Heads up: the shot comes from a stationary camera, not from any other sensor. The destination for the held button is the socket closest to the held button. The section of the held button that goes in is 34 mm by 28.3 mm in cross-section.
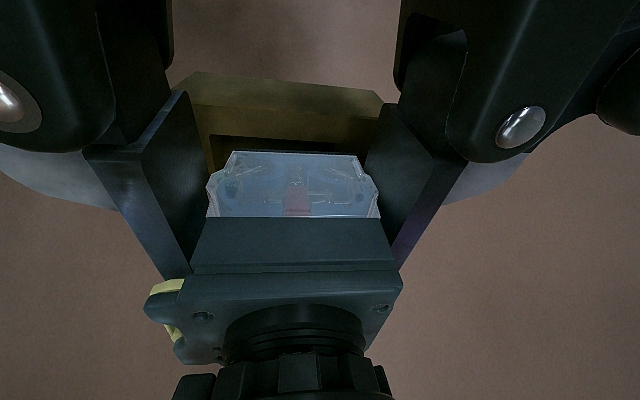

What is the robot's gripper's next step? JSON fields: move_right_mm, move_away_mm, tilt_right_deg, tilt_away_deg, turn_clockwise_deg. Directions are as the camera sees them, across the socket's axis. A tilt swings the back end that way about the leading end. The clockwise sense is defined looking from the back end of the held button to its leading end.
{"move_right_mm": -5.3, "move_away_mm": 3.0, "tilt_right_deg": 0, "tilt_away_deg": 0, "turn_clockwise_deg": 2}
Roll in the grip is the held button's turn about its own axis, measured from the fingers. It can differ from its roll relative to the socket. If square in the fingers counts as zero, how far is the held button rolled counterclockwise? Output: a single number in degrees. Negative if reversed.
1
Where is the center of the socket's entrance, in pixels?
(278, 184)
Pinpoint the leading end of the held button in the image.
(295, 189)
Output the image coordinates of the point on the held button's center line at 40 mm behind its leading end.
(295, 328)
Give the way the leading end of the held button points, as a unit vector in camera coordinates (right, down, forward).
[-0.08, -0.64, 0.76]
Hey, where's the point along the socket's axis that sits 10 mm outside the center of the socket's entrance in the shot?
(276, 204)
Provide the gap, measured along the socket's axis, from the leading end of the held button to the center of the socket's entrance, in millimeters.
6.5 mm
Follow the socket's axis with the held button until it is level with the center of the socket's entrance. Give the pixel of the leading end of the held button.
(294, 177)
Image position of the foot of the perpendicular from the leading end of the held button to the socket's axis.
(277, 197)
